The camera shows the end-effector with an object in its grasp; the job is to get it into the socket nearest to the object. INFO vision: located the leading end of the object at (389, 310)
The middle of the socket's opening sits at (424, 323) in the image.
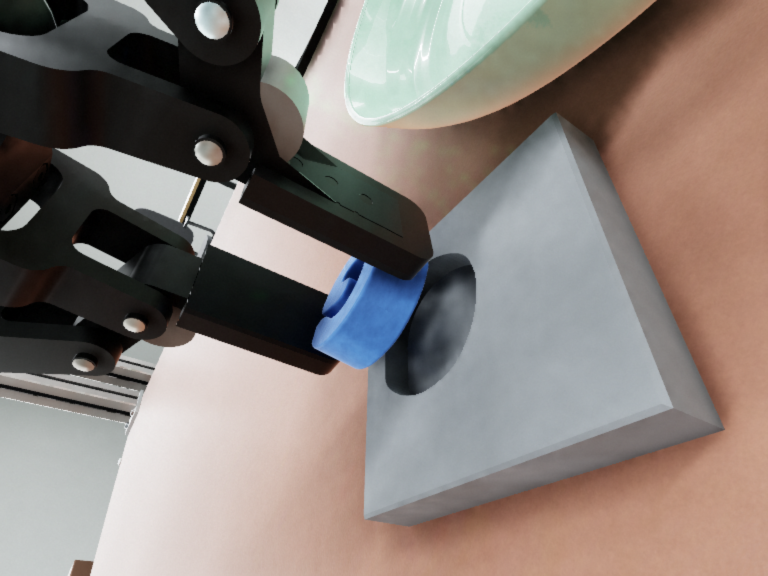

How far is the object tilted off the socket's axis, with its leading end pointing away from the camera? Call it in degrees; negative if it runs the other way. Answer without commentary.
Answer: -9

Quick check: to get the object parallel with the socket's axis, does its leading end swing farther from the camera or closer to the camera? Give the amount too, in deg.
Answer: farther, 9 degrees

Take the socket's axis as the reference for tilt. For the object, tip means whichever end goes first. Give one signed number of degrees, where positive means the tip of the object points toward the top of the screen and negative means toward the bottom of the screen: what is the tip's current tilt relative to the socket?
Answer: -7

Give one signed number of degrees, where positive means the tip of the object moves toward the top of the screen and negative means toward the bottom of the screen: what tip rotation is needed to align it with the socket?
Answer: 7

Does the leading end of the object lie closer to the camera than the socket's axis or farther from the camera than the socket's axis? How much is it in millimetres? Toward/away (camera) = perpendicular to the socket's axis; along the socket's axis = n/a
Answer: farther, 6.0 mm

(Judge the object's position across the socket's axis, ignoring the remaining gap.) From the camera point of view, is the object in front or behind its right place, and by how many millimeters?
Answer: Behind, 6.0 mm

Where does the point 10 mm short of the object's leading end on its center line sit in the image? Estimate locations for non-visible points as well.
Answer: (353, 291)

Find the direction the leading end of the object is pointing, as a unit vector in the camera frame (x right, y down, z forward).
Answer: [0.84, 0.48, 0.27]

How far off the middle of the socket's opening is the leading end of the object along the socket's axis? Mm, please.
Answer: 6.9 mm

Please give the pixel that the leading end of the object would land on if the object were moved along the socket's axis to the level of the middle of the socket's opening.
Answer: (412, 320)
